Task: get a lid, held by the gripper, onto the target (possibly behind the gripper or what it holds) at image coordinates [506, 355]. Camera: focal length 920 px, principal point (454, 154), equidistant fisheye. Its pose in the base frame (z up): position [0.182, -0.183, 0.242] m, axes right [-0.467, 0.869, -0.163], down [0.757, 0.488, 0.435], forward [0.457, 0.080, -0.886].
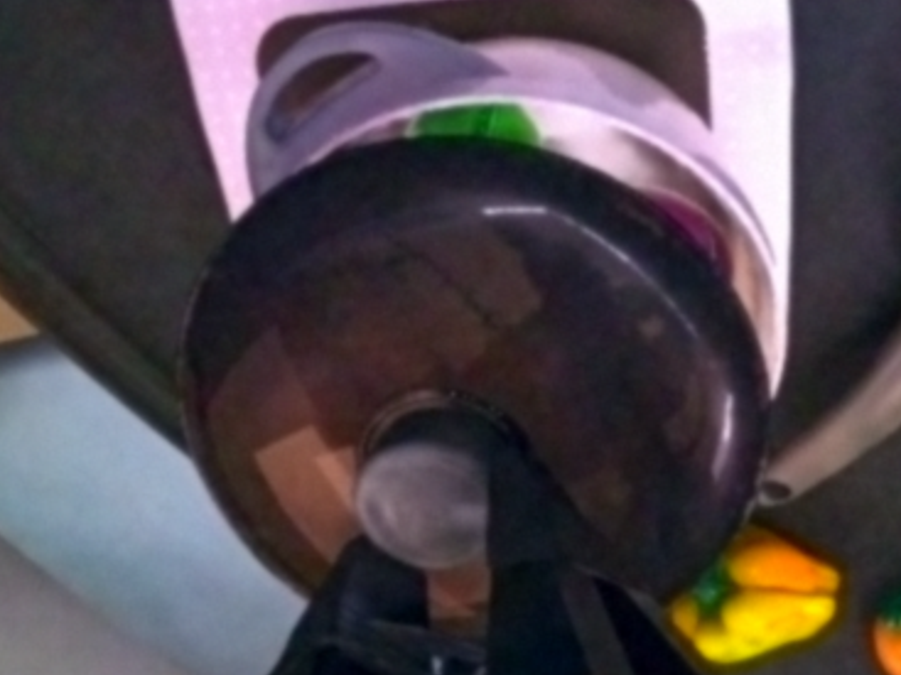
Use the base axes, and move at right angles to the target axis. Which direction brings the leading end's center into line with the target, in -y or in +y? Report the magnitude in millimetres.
+y, 4.8 mm
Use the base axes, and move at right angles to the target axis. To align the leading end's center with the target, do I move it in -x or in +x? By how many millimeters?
-x, 3.3 mm
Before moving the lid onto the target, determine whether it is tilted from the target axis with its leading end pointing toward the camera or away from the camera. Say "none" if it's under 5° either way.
away
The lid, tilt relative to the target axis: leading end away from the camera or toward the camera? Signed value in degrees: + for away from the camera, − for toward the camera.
11
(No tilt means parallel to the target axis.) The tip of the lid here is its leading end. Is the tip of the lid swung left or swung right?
It's swung right.
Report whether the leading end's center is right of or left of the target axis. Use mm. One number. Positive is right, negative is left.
-5.7
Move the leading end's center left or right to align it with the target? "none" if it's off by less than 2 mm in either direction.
right
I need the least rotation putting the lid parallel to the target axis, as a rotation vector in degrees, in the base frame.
[-7, 9, 0]
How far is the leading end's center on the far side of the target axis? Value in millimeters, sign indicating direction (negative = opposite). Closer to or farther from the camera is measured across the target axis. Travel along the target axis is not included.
1.4
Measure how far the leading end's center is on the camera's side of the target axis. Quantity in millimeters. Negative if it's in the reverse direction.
-1.4
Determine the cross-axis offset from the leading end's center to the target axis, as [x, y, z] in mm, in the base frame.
[-3.3, 4.8, 0.0]
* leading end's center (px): (461, 431)
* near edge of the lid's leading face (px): (522, 144)
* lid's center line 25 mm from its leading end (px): (434, 506)
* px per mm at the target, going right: 4.8
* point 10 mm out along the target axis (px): (501, 385)
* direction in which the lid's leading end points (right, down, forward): [0.19, -0.24, 0.95]
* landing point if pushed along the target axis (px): (479, 354)
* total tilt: 12°
